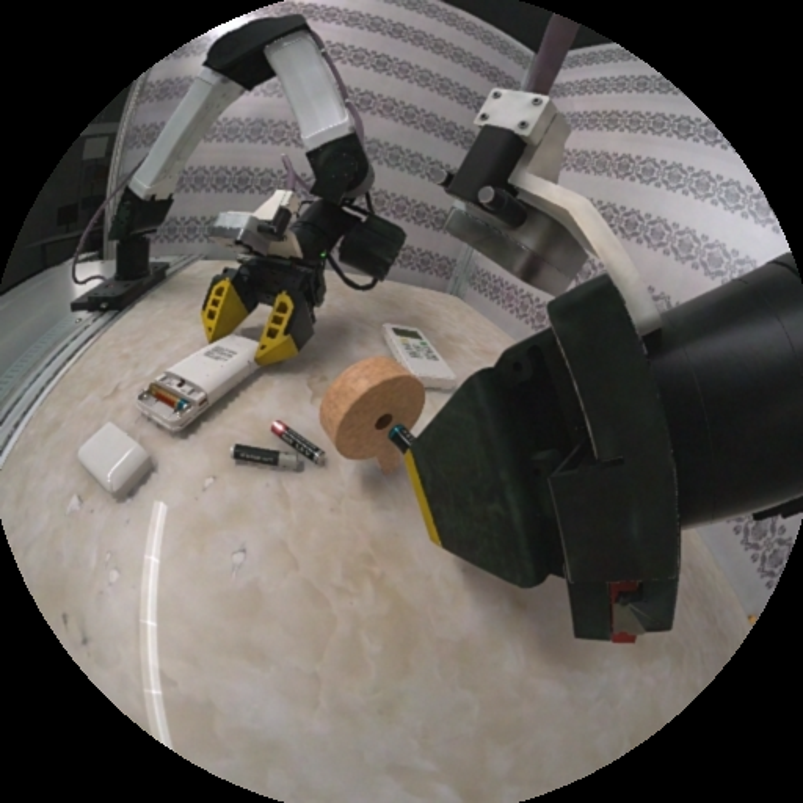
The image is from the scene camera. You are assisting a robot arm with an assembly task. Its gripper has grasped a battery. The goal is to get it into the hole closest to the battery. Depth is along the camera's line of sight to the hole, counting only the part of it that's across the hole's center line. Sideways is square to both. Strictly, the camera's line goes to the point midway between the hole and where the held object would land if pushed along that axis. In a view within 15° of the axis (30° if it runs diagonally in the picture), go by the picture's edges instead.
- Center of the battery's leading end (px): [395, 430]
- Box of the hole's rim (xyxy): [375, 413, 392, 430]
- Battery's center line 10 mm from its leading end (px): [407, 444]
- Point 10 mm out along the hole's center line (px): [395, 434]
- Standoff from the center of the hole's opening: 7.0 mm
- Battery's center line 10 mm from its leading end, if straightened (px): [407, 444]
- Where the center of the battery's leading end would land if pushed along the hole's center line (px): [387, 422]
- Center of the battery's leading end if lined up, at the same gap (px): [391, 430]

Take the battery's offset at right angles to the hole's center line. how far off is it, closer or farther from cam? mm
farther, 2.5 mm

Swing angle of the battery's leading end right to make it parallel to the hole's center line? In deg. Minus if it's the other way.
0

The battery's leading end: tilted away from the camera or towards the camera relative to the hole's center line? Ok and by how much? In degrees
0°
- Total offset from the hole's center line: 2.8 mm
